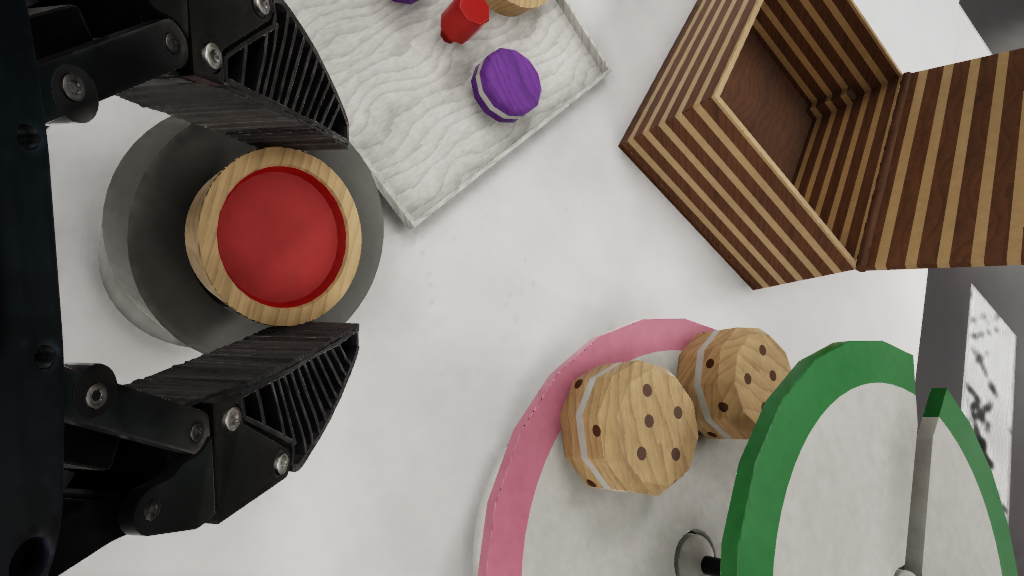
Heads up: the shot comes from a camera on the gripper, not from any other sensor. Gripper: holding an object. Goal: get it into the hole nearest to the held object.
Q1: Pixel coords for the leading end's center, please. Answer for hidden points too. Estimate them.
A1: [258, 237]

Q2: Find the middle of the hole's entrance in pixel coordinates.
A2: [274, 238]

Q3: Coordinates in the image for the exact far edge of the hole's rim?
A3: [342, 263]

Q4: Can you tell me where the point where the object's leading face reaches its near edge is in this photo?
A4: [186, 211]

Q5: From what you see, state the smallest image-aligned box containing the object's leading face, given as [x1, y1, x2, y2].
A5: [183, 164, 321, 310]

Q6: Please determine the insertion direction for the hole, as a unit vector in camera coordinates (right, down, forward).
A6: [-0.70, -0.21, 0.69]

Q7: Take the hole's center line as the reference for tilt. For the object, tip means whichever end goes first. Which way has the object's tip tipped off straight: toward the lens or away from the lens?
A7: Toward the lens, by 2°.

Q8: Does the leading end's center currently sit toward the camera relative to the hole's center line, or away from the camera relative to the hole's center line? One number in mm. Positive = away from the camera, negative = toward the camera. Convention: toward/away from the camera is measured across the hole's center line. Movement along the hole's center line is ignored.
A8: -9

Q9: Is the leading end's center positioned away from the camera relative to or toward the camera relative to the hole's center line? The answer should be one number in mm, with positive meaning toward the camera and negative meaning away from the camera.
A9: +9

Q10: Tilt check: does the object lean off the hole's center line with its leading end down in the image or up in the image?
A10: Down
